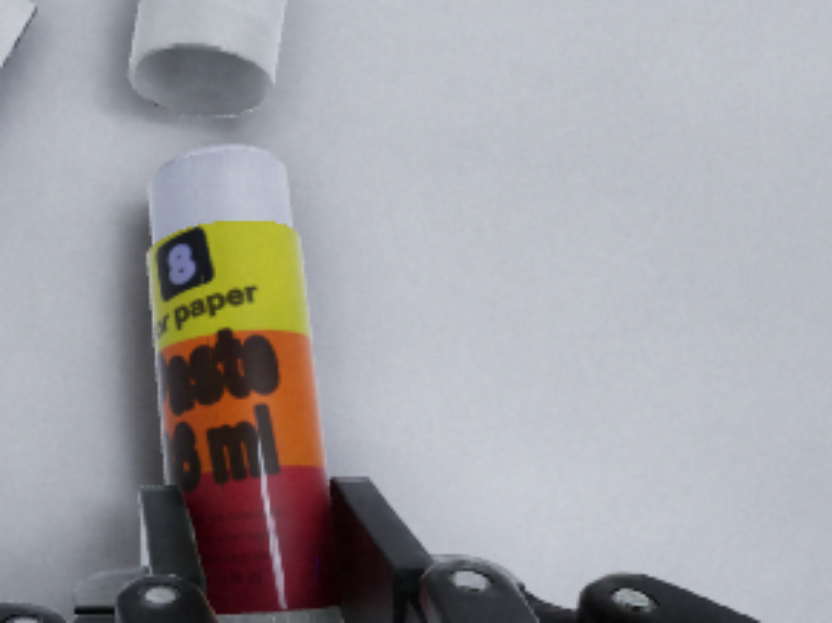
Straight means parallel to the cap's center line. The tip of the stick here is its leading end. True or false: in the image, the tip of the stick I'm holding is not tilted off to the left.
False
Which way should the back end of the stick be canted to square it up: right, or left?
It should be canted left.
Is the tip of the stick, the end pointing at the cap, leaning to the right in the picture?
No
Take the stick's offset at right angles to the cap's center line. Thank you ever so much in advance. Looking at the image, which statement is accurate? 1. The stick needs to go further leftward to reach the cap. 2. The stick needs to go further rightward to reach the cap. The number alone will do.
1
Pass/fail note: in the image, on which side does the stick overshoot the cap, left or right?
Right
